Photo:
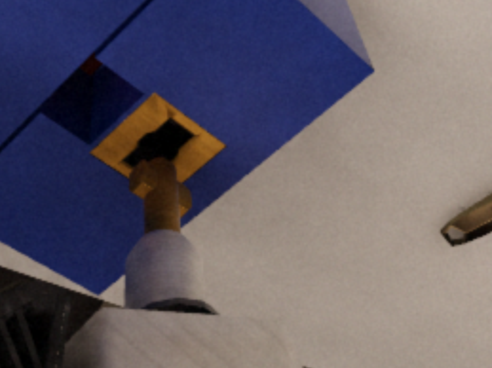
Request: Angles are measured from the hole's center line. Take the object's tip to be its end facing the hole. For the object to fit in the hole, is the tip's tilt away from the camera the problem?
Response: Yes
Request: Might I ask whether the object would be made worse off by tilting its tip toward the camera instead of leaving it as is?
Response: No
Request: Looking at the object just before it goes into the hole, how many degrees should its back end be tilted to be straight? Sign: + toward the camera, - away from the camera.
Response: -5°
